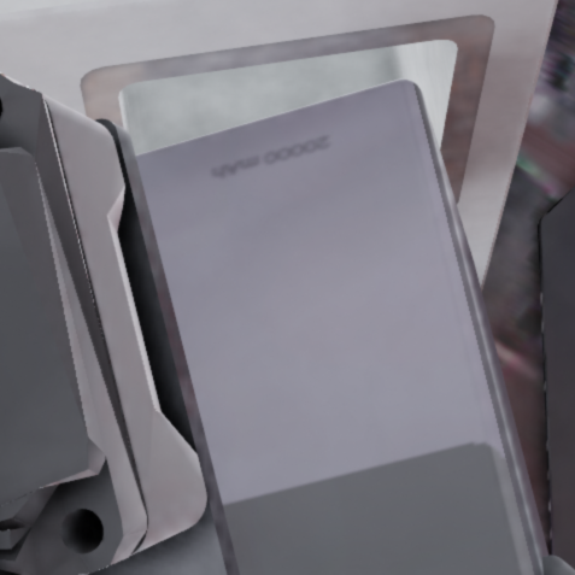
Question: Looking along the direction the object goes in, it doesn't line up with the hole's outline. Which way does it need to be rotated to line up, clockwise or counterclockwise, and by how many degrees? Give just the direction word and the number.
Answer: clockwise 14

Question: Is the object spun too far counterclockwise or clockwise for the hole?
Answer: Counterclockwise

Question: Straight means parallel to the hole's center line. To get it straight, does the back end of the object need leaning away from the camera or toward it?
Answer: Away from the camera

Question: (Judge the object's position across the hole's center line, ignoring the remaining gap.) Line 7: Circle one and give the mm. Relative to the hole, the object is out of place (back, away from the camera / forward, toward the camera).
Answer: Back, away from the camera, 4.1 mm

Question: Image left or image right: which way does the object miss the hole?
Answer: Image right

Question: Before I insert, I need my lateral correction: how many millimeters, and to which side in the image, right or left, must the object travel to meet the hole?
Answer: 0.7 mm, left

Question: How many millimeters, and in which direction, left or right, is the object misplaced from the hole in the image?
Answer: 0.7 mm, right

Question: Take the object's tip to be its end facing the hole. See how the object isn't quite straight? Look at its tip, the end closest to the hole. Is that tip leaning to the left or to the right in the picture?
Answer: Right

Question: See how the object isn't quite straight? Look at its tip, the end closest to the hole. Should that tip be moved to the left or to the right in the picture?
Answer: Left

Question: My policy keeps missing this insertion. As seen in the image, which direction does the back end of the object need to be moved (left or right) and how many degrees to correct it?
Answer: Right, 2 degrees
